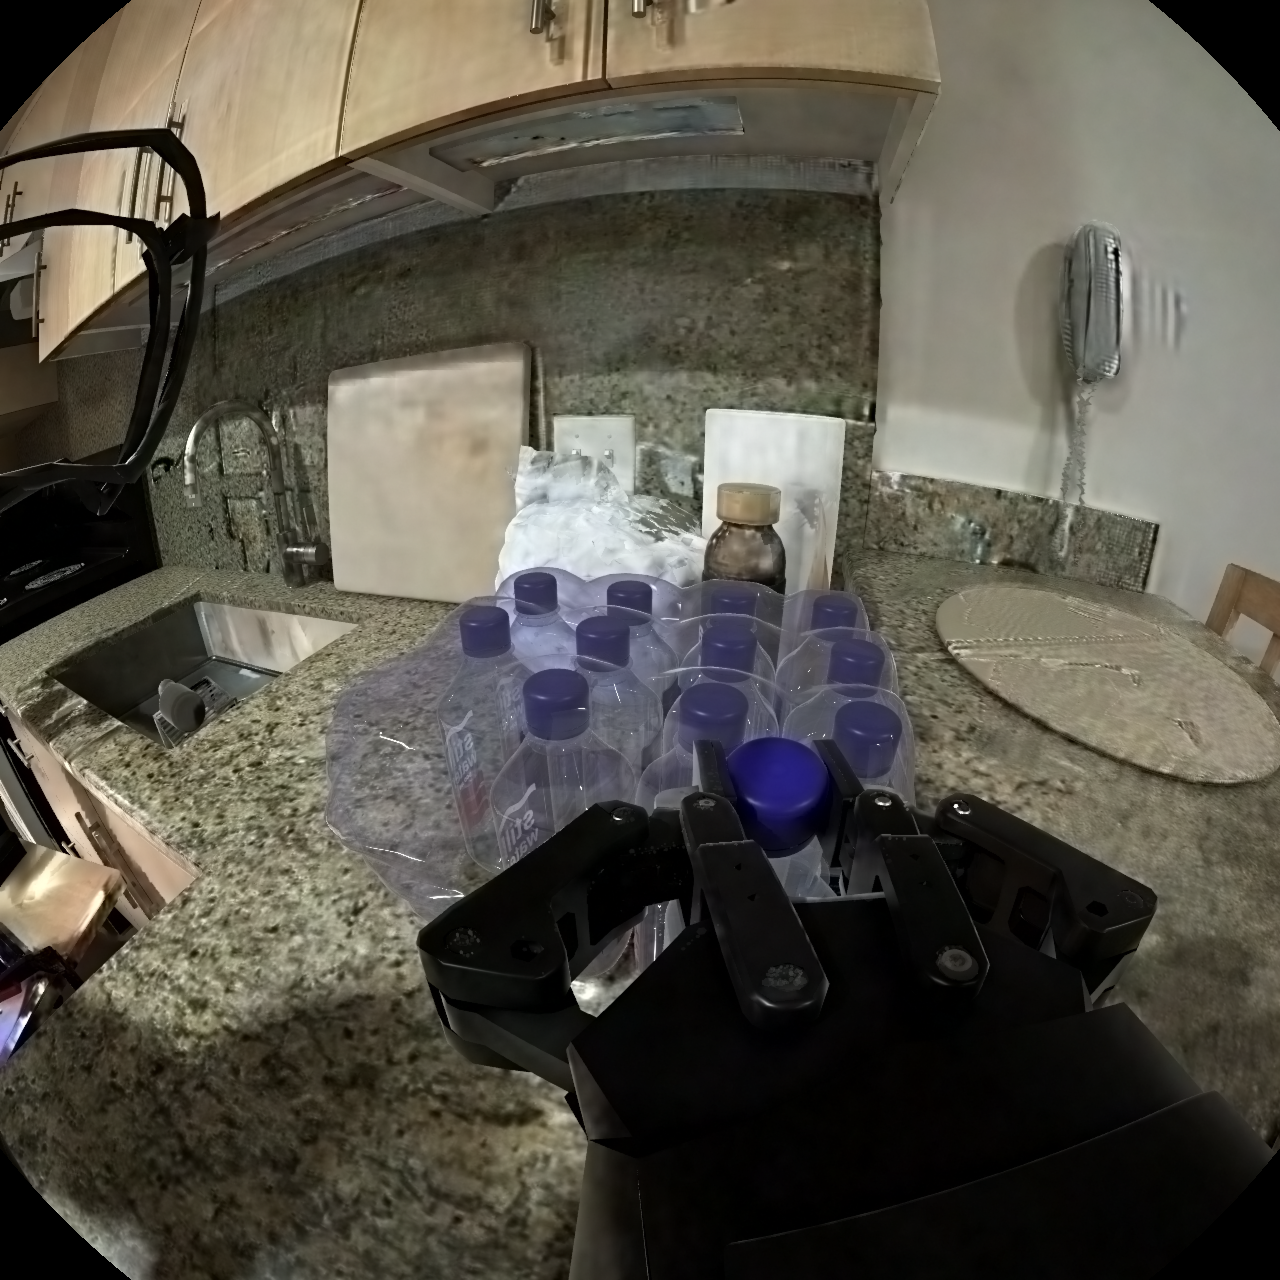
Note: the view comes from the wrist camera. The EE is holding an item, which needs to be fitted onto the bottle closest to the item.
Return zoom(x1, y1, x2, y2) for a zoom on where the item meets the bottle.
zoom(670, 740, 870, 940)
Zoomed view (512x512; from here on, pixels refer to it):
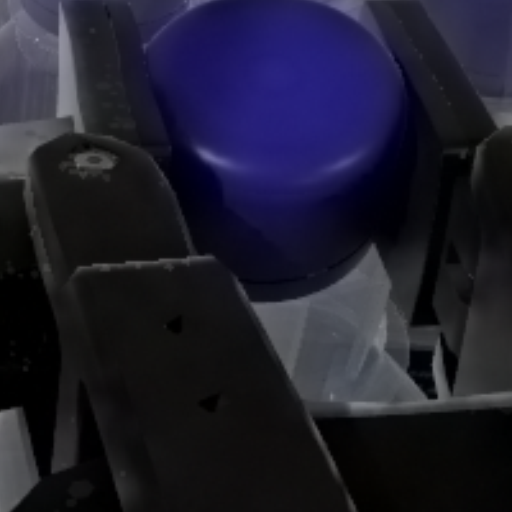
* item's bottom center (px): (252, 199)
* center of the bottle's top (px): (305, 227)
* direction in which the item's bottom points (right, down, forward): [0.05, 0.84, 0.55]
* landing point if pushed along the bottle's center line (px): (247, 228)
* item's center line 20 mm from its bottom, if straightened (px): (278, 57)
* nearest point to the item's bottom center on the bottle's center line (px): (311, 197)
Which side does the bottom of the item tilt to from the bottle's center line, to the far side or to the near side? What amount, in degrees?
far side, 9°
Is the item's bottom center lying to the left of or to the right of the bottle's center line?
left
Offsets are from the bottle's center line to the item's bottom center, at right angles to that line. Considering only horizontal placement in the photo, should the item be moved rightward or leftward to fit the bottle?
It should be moved rightward.
